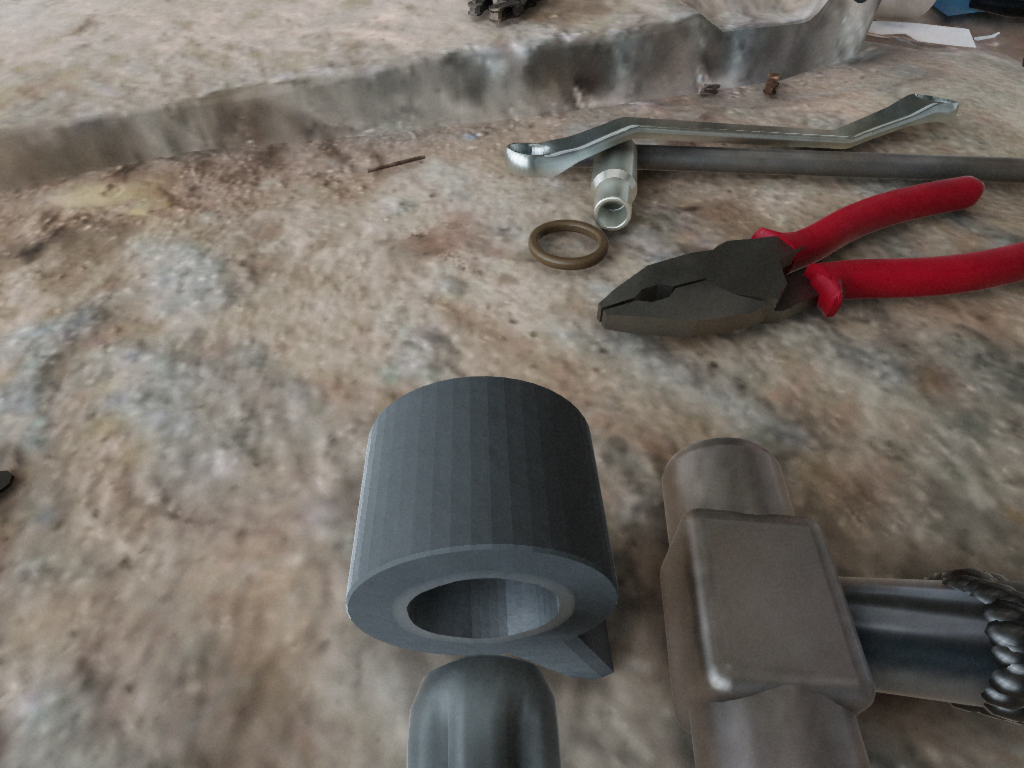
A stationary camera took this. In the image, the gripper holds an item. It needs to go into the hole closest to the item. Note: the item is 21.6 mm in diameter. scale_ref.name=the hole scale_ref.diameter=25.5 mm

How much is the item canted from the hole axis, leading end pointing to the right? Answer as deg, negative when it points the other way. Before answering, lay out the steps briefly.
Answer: Leading end at (482, 665)
10 mm back along its center line: (484, 740)
If it were straight, that would be at (483, 740)
The difference has a component of 1.4 px to the right
At about 7.13 px/mm, that's 1.4 / 7.13 = 0.2 mm
Its rear end leans asin(0.2 / 10) = 1° that way, so its leading end points to the left
So: -1
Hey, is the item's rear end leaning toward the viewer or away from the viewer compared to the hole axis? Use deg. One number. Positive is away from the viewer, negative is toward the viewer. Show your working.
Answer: Leading end at (482, 665)
10 mm back along its center line: (484, 740)
If it were straight, that would be at (483, 740)
The difference has a component of 0.3 px toward the viewer
At about 1.58 px/mm, that's 0.3 / 1.58 = 0.2 mm
Its rear end leans asin(0.2 / 10) = 1° that way, so its leading end points away from the viewer
So: -1
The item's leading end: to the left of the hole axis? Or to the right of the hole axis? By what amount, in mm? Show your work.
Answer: Leading end at (482, 665), hole at (484, 611)
Gap along the axis ≈ 9.2 mm
Pushed straight in, it lands at (481, 605)
Its miss has a component of 3.1 px to the left
Scale that way ≈ 6.09 px/mm
Offset = 3.1 / 6.09 = 0.5 mm
So: 0.5 mm left
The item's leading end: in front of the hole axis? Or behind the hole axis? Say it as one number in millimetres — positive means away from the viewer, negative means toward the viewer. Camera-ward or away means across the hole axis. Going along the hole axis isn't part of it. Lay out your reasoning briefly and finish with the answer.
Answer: Leading end at (482, 665), hole at (484, 611)
Gap along the axis ≈ 9.2 mm
Pushed straight in, it lands at (481, 605)
Its miss has a component of 6.2 px toward the viewer
Scale that way ≈ 2.37 px/mm
Offset = 6.2 / 2.37 = 2.6 mm
So: -2.6
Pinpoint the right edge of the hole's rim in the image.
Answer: (560, 608)
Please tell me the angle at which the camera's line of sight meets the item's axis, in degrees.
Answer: 72
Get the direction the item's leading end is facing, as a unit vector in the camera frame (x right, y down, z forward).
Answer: [-0.07, -0.72, 0.69]
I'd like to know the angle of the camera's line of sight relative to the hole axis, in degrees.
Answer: 69
